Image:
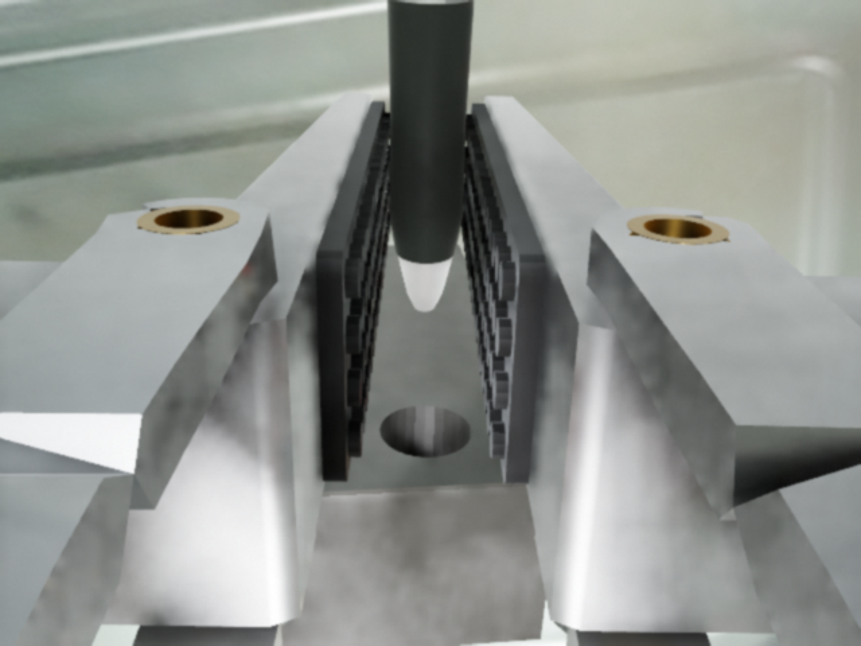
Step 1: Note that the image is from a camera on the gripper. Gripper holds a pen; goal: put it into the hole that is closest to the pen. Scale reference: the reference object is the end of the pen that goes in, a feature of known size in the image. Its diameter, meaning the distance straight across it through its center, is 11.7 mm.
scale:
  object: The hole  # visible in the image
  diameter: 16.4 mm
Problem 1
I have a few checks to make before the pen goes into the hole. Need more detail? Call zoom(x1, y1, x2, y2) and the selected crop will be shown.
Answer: zoom(90, 70, 610, 590)
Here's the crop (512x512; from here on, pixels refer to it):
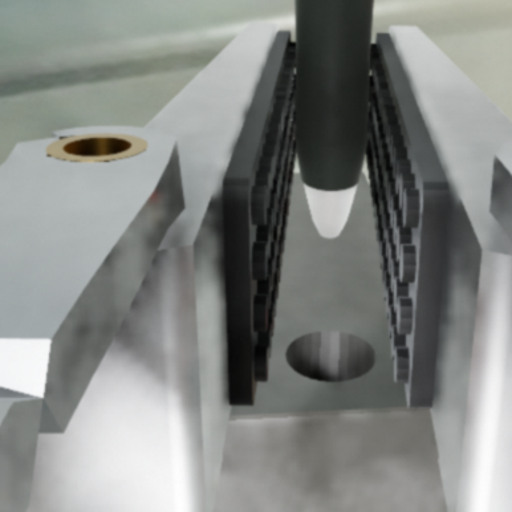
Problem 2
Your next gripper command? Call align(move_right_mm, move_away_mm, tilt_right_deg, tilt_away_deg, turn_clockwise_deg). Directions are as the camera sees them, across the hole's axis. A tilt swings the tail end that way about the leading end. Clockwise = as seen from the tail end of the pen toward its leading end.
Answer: align(1.0, 1.8, 1, 3, 0)
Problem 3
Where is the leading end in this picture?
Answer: [329, 234]
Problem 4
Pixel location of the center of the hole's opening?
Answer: [330, 355]
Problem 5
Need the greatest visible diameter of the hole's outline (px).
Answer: 91 px
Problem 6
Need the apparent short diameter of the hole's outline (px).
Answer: 51 px
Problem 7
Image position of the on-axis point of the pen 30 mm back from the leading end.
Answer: [333, 56]
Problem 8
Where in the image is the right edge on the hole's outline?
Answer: [376, 356]
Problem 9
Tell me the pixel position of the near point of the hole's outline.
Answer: [330, 381]
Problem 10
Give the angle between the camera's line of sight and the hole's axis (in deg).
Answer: 56 degrees
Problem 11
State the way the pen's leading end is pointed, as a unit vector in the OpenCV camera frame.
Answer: [-0.02, 0.87, 0.49]
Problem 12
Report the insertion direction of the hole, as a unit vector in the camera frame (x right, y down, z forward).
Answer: [-0.03, 0.89, 0.45]
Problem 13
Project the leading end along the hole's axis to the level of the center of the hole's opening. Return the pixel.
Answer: [325, 360]
